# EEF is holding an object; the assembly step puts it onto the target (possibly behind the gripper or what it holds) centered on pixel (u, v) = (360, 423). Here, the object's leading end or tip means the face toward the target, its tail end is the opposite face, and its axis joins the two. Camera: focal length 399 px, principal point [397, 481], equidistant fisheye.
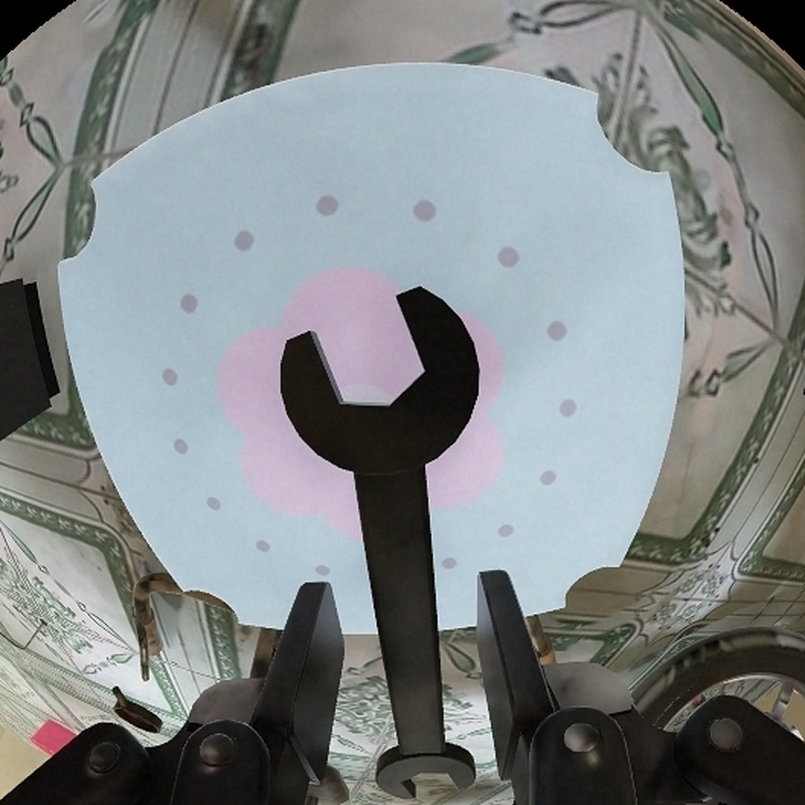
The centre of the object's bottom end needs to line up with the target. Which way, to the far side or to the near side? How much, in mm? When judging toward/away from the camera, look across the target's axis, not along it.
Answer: near side, 27 mm
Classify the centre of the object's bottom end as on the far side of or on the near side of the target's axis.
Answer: far side
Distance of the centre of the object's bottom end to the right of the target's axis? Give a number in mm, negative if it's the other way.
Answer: 17
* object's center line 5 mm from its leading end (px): [413, 646]
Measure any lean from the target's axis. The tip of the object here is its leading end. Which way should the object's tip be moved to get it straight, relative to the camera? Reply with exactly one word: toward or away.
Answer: toward
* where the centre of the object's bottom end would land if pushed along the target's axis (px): [411, 505]
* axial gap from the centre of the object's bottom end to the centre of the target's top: 49 mm
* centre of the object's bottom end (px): [413, 632]
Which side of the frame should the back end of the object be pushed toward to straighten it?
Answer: Right
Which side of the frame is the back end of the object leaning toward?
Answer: Left
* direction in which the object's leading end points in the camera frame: [0.03, -0.29, 0.96]
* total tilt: 15 degrees
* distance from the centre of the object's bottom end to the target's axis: 32 mm
